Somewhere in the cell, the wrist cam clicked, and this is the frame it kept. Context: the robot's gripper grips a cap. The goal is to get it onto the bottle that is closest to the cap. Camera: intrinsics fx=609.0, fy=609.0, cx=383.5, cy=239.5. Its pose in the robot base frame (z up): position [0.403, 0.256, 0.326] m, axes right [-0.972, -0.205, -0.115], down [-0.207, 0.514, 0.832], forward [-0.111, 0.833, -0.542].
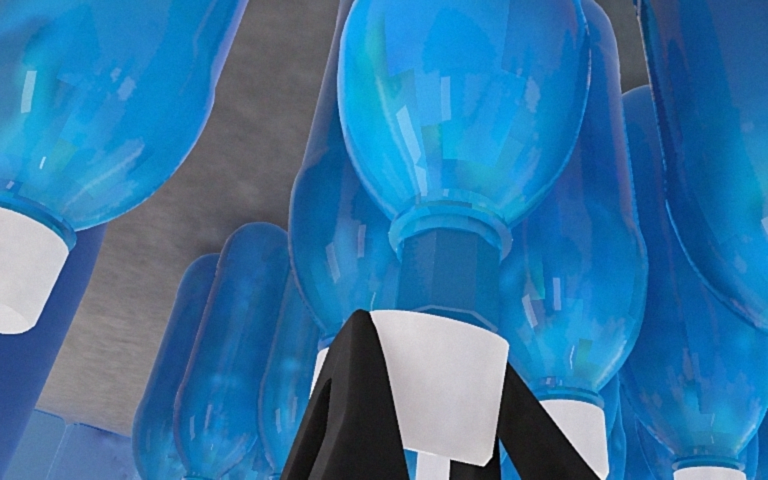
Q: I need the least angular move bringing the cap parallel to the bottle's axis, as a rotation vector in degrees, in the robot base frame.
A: [15, -3, 0]

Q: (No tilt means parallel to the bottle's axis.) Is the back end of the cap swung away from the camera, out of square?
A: Yes

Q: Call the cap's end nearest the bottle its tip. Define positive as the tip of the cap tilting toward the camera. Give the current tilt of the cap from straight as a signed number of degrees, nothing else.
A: 13

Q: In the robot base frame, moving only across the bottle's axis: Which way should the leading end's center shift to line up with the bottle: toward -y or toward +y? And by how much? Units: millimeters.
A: 12.3 mm +y

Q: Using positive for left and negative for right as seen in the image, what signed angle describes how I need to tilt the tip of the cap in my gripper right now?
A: 7°

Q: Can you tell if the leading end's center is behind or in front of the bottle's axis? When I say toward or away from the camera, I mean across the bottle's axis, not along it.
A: In front

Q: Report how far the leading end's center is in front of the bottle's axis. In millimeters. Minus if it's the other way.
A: 13.2

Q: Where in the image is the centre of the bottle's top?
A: (443, 330)

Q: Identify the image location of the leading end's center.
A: (435, 332)

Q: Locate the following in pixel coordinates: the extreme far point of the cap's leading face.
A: (436, 345)

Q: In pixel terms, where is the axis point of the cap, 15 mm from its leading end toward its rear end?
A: (421, 403)

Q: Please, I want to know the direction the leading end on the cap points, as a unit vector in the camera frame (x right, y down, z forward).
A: [0.22, -0.92, 0.32]

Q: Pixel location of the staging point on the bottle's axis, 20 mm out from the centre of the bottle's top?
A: (437, 414)

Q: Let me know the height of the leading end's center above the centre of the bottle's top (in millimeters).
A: 6.7

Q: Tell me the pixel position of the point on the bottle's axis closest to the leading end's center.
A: (441, 357)

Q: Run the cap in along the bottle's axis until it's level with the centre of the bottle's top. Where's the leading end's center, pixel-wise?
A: (437, 303)
